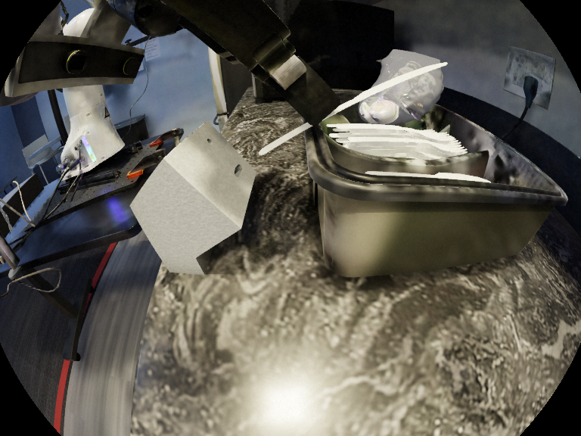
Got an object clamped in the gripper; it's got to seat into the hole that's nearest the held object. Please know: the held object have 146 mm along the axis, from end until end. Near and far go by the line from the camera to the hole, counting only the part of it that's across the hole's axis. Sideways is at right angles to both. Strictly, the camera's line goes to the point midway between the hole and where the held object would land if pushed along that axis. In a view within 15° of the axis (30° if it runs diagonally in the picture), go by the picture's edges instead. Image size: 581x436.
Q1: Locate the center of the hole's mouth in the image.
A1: (237, 170)
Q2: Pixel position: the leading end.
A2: (259, 153)
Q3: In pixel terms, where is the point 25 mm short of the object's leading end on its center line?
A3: (293, 132)
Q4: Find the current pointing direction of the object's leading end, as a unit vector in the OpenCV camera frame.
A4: [-0.86, 0.46, 0.23]
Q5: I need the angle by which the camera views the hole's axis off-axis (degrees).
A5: 63
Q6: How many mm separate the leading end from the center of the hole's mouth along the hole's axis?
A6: 19.0 mm
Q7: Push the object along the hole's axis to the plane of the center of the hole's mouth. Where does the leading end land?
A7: (237, 170)
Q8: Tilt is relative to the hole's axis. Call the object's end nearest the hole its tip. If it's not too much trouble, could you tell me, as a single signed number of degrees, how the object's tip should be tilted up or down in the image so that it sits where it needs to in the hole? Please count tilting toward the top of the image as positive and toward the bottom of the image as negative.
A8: -4°
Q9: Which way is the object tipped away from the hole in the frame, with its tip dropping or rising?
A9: rising
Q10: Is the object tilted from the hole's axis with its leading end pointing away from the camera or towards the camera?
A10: Towards
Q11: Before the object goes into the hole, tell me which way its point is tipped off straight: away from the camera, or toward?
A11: Toward
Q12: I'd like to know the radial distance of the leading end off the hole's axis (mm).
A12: 0.4
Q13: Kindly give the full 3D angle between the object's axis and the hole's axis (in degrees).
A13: 10
